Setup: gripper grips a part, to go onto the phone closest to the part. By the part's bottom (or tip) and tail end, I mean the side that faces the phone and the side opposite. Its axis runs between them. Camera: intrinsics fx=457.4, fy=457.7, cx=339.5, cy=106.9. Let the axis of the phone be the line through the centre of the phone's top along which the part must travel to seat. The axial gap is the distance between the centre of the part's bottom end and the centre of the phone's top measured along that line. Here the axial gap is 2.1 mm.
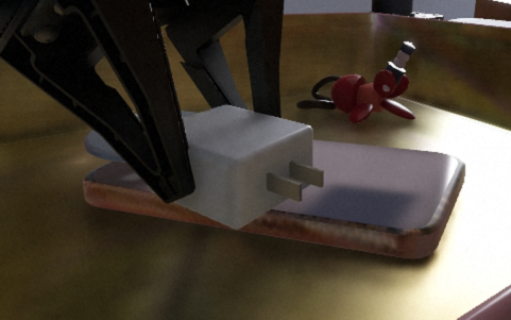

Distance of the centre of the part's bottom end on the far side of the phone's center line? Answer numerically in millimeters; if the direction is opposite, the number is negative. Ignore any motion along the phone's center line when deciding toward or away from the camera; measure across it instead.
-23.2
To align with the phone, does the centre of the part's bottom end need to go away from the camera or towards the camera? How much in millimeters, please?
Away, 23.2 mm
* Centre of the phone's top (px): (286, 165)
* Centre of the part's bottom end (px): (232, 188)
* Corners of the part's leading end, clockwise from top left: (146, 192), (229, 156), (314, 184), (237, 233)
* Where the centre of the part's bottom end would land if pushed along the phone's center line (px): (232, 193)
